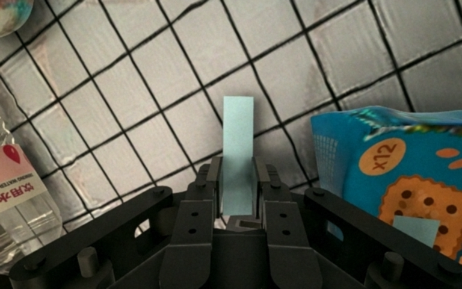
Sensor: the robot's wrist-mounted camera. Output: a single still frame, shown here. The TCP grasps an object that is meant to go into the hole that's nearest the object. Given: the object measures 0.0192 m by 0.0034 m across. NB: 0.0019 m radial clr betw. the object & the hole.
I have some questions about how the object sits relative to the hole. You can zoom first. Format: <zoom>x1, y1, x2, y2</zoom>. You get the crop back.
<zoom>140, 90, 320, 270</zoom>
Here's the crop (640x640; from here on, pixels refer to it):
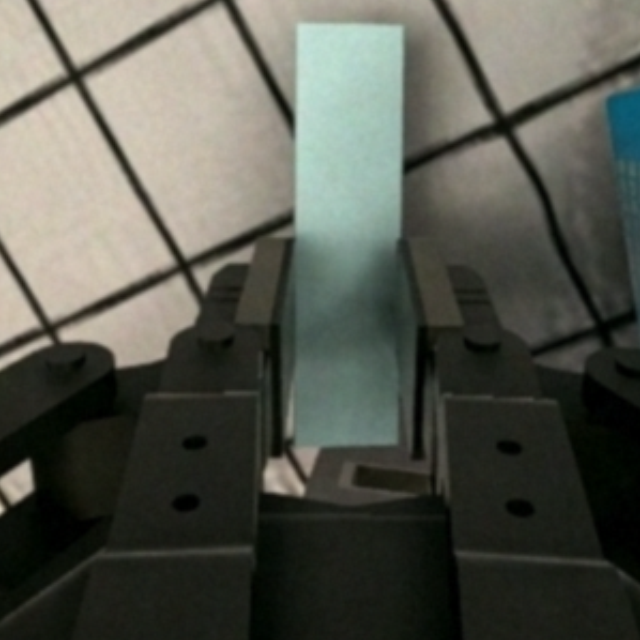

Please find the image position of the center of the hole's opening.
(414, 483)

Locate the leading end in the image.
(345, 442)

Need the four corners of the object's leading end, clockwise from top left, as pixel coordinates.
(293, 441), (395, 438), (398, 444), (294, 447)

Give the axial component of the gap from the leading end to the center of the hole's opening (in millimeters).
7.8 mm

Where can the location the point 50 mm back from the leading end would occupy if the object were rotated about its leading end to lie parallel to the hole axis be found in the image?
(353, 180)

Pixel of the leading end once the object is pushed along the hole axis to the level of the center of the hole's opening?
(344, 479)

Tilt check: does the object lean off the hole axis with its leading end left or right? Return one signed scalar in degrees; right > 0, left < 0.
2

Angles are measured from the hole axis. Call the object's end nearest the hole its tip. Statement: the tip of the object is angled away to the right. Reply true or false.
true

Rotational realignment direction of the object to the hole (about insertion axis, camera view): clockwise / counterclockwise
clockwise

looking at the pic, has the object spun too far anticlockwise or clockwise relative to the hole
anticlockwise

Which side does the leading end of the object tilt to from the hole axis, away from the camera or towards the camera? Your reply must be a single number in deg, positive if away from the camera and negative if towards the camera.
-12

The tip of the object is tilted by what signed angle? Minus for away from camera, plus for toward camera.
+12°

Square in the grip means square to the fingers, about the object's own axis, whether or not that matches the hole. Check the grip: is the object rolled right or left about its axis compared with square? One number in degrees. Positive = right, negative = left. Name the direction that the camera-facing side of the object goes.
7

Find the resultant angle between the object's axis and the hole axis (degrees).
12°
